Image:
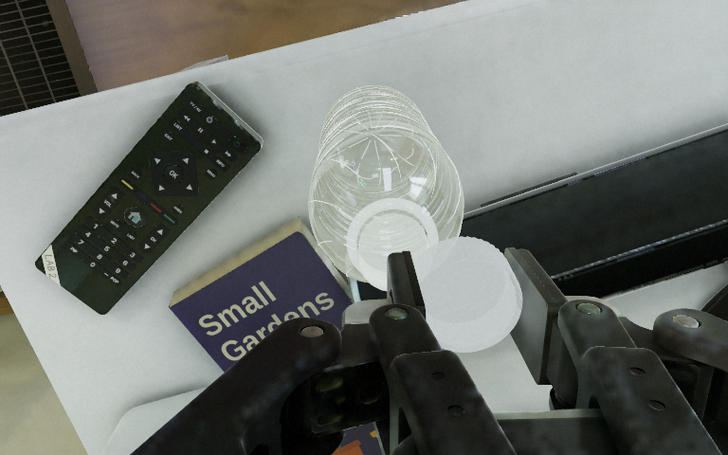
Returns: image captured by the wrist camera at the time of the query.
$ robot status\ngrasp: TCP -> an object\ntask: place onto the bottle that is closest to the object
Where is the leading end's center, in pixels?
(459, 283)
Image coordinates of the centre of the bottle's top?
(395, 259)
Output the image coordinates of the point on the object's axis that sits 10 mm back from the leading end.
(466, 301)
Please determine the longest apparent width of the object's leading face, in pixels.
105 px
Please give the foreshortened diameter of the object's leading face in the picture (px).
91 px
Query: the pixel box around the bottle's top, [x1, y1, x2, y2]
[358, 225, 432, 292]
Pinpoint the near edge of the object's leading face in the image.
(447, 238)
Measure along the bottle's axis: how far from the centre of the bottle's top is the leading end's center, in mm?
26.5 mm
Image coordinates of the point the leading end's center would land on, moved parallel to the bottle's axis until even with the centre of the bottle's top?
(445, 246)
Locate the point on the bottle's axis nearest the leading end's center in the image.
(402, 298)
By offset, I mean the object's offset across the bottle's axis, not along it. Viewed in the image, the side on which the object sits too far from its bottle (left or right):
Right
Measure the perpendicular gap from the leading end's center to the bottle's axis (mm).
16.6 mm
